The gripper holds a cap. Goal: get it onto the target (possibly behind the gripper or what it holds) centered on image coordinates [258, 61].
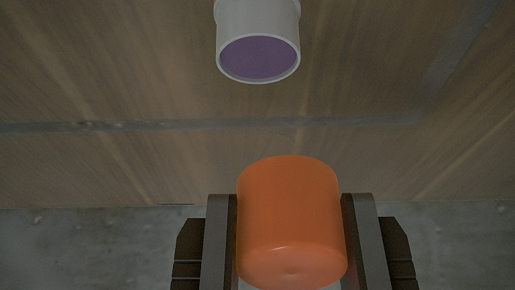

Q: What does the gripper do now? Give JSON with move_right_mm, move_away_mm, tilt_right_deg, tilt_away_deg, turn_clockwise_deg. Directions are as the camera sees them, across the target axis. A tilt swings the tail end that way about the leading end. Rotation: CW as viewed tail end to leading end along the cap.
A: {"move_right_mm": -6.7, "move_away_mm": -6.5, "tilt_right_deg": 0, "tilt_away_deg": 15, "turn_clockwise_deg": 0}
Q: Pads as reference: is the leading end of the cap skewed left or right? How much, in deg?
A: 0°
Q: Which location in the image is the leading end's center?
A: (286, 185)
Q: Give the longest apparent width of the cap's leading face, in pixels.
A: 101
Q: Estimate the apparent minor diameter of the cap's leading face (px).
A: 58
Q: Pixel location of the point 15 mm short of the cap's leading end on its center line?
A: (289, 235)
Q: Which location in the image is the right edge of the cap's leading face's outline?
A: (337, 183)
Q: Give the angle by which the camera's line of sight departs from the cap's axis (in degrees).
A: 55
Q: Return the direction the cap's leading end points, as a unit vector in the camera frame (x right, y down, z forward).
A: [-0.01, -0.76, 0.65]
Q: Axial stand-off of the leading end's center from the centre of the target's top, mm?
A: 36 mm
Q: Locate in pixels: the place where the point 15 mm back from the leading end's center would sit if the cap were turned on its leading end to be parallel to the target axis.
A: (289, 241)
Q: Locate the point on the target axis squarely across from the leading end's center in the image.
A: (261, 178)
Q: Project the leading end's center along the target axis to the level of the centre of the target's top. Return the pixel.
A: (281, 73)
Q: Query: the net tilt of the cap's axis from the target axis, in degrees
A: 15
